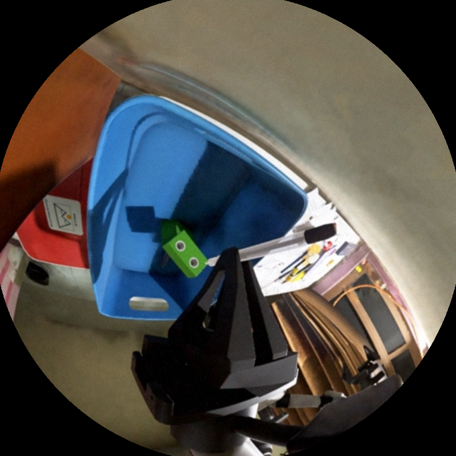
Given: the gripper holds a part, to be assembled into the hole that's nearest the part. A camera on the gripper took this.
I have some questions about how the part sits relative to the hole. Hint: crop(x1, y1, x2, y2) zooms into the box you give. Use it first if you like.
crop(160, 210, 260, 310)
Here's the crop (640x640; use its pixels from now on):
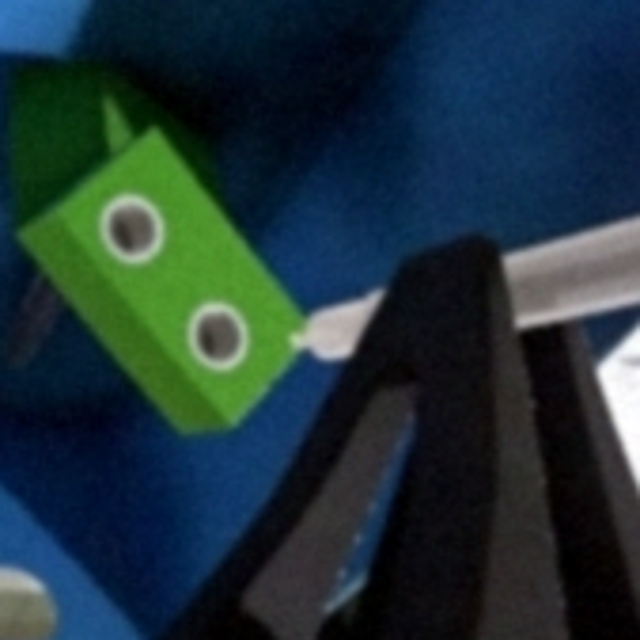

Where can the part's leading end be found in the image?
[293, 342]

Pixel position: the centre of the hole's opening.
[218, 336]

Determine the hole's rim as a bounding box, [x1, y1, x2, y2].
[195, 310, 241, 362]

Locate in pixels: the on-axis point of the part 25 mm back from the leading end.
[395, 319]

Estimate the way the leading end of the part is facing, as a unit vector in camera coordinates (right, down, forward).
[-0.63, 0.29, 0.72]

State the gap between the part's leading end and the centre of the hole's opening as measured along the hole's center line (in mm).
27.6

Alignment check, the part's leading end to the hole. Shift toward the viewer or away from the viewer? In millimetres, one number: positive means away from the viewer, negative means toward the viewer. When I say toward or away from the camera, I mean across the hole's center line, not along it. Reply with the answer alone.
+3.7

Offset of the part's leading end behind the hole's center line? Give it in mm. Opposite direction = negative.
-3.7

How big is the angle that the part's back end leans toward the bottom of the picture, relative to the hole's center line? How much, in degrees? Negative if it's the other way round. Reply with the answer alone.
0

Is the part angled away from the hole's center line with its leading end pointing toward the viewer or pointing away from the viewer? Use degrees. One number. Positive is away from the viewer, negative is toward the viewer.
+1

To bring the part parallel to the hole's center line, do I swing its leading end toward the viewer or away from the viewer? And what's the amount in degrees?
1° toward

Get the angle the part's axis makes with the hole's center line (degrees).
1
